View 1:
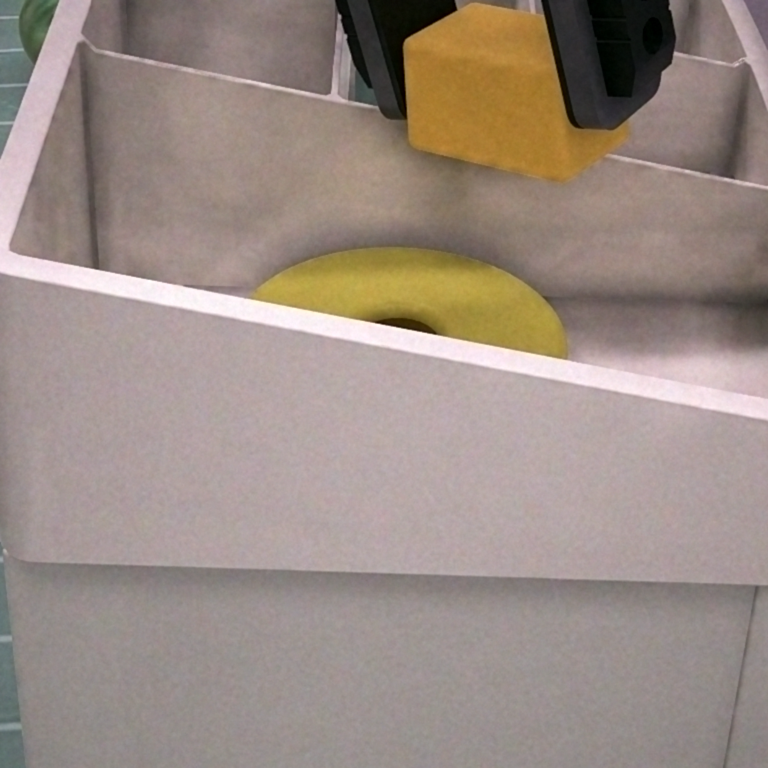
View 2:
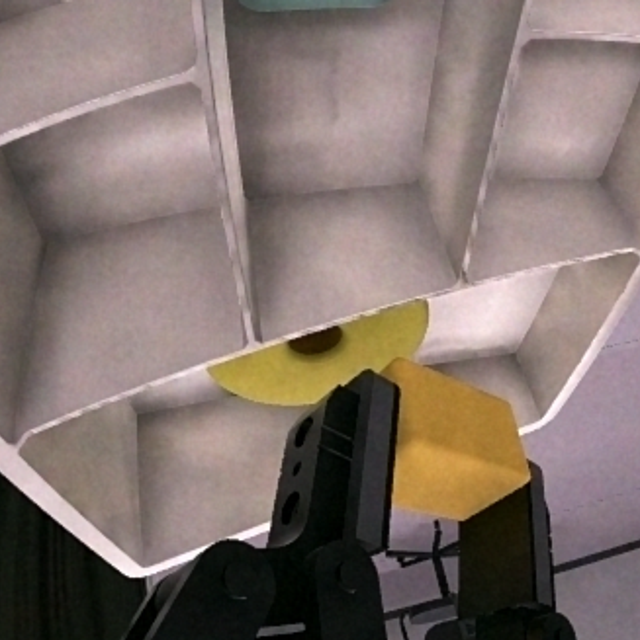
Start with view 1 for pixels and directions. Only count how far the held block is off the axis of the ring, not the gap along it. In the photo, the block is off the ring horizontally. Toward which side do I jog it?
The left side
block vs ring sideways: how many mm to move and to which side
20.7 mm, left
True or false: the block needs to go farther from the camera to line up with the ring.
False
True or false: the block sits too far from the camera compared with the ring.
True
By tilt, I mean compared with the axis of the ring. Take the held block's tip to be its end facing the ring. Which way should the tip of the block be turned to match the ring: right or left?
Left
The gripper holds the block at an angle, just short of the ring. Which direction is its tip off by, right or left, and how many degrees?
Right, 5 degrees
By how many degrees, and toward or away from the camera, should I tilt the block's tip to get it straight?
4 degrees, away from the camera.
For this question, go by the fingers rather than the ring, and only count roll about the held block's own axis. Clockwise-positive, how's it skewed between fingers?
-2°
